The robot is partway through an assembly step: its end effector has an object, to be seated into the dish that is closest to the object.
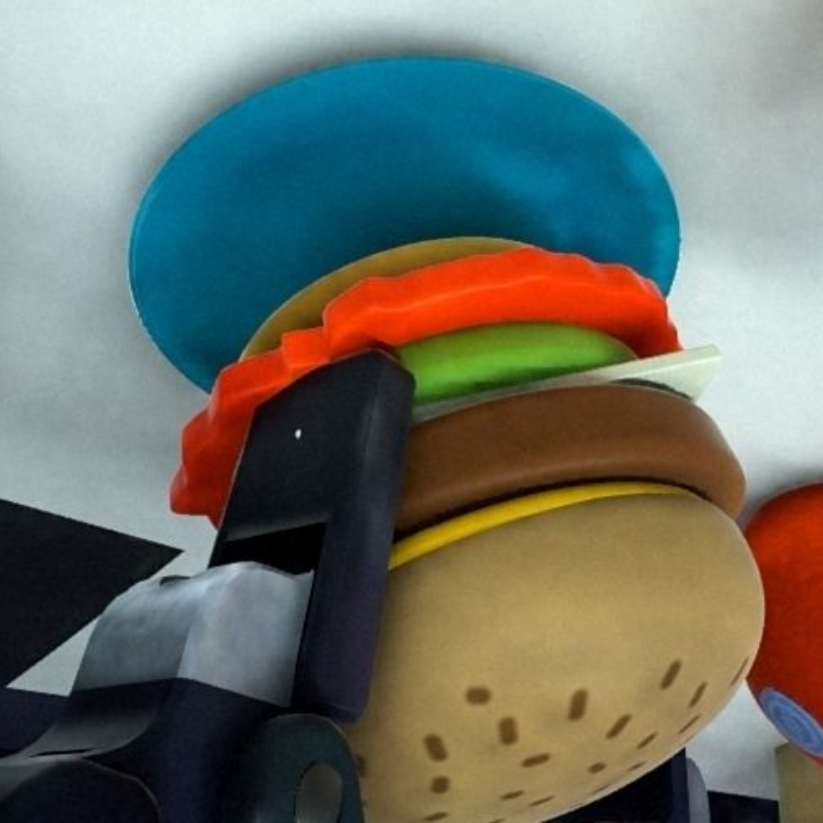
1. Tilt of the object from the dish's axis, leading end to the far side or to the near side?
near side
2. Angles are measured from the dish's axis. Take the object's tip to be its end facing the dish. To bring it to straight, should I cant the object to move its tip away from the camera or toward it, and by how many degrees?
Tip away from the camera, 5°
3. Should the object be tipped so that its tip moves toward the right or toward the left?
Its tip should move toward the right.
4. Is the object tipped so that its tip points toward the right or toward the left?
Its tip points toward the left.
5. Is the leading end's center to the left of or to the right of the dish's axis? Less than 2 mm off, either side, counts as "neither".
neither
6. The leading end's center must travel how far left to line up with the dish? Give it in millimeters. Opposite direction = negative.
0
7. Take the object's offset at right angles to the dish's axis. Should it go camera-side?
No.
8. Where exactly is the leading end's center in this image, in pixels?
(419, 351)
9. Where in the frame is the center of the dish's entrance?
(416, 290)
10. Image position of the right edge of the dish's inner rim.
(656, 268)
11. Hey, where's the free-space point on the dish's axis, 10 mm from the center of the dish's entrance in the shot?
(419, 332)
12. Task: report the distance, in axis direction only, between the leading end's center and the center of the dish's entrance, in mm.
15
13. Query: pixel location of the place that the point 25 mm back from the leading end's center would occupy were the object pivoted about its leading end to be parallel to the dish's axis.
(429, 486)
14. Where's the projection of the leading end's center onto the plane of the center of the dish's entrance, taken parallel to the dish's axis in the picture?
(414, 285)
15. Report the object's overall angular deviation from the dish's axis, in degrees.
10
